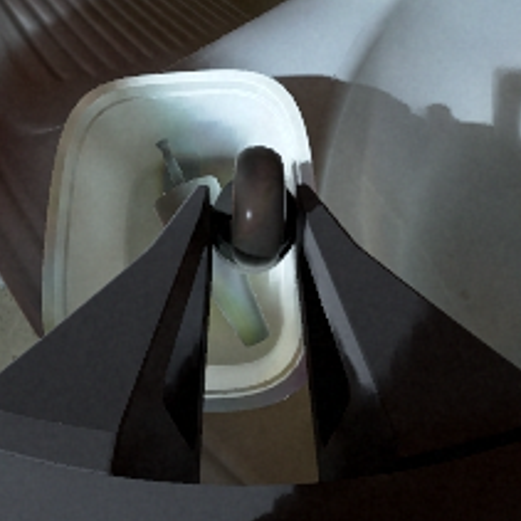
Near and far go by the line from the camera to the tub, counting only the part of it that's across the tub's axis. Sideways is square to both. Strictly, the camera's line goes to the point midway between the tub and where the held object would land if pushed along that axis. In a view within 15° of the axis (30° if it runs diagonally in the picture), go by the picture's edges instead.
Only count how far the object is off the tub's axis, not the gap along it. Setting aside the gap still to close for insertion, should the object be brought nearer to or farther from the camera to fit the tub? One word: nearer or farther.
farther
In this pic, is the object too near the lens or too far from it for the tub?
Too near
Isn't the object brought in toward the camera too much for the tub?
Yes
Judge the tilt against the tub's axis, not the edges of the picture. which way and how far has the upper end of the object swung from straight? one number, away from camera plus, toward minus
-6°
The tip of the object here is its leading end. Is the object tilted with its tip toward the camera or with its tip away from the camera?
It's tilted 6° with its tip away from the camera.
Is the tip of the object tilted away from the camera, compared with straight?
Yes
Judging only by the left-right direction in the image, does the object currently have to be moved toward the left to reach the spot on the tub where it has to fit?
Yes
